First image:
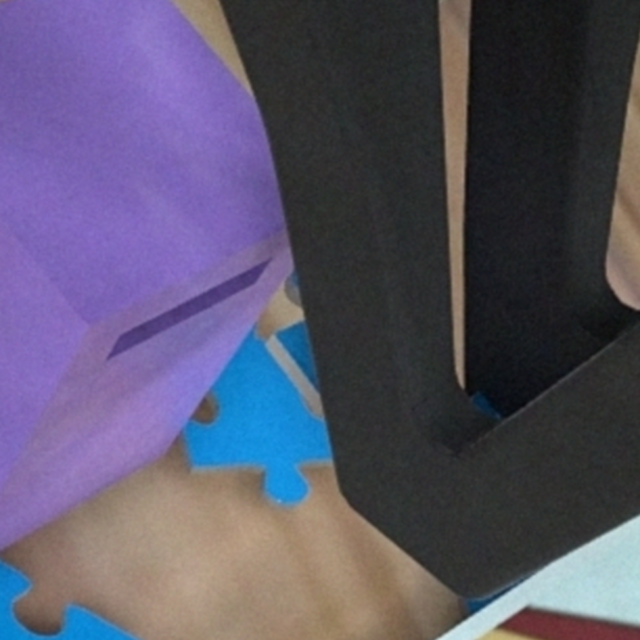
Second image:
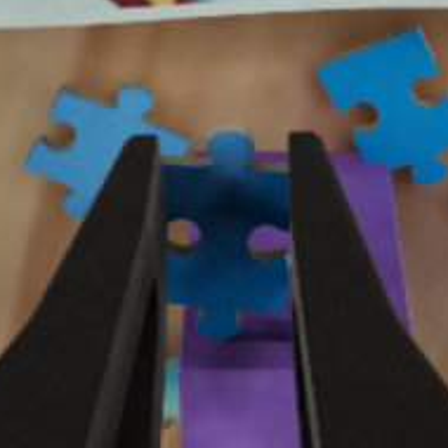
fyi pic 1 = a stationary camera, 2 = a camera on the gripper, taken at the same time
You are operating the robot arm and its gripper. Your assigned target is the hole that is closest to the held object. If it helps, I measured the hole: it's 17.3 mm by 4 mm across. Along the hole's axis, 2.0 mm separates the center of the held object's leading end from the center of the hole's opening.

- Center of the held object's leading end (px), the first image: (299, 264)
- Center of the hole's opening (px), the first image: (191, 307)
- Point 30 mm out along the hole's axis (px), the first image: (424, 594)
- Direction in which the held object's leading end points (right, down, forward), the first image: [-0.59, -0.79, 0.17]
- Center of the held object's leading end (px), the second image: (218, 333)
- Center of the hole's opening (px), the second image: (297, 330)
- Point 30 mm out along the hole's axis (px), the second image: (301, 125)
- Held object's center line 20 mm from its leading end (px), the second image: (227, 200)
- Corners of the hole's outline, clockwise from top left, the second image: (226, 318), (368, 319), (370, 342), (226, 340)
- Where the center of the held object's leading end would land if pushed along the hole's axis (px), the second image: (218, 346)
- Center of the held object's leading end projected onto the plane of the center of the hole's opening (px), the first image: (284, 246)

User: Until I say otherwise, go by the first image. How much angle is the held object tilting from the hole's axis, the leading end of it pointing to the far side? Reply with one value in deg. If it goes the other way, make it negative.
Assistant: 3

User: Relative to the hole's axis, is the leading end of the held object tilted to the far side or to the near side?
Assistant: Far side

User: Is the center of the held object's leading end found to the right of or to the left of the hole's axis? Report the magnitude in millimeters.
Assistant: Right, 9.2 mm

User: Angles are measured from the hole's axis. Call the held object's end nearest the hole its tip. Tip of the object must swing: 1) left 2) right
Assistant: 1

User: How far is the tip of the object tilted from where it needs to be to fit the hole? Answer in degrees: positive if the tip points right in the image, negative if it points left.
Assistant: +2°

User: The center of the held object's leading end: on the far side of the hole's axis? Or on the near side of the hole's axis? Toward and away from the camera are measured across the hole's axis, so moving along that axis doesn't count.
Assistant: Far side

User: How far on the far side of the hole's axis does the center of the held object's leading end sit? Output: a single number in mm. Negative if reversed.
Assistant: 4.0

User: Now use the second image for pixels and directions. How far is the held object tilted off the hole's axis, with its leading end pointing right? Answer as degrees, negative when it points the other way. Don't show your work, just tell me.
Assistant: -4

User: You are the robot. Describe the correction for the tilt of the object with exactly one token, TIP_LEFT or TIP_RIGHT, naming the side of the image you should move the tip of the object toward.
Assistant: TIP_RIGHT
